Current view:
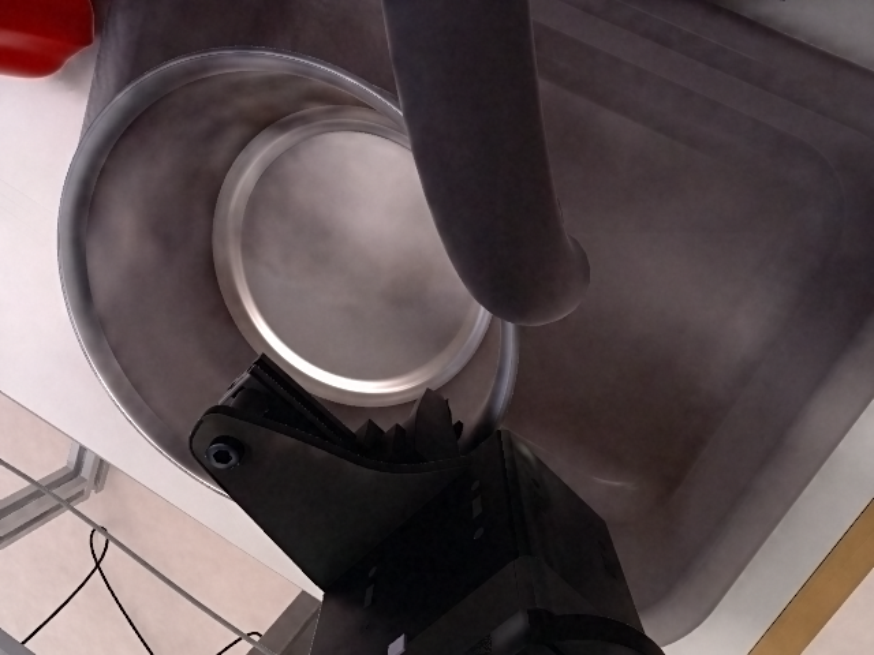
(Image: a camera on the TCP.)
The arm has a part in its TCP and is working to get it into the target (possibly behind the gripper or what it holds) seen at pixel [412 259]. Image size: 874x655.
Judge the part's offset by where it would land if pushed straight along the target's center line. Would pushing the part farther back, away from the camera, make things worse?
Yes
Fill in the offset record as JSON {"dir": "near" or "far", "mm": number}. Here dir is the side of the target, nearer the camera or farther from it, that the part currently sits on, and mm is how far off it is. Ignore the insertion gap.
{"dir": "far", "mm": 16}
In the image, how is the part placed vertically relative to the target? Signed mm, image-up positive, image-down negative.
+6 mm
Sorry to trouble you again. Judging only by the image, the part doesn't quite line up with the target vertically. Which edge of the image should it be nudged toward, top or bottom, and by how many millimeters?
Bottom, 6 mm
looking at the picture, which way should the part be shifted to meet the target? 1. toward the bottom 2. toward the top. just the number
1
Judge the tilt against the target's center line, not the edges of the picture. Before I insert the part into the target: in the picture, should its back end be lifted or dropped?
Lifted
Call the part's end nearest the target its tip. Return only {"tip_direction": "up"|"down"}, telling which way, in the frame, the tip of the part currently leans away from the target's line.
{"tip_direction": "up"}
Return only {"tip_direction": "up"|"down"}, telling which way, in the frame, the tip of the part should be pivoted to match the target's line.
{"tip_direction": "down"}
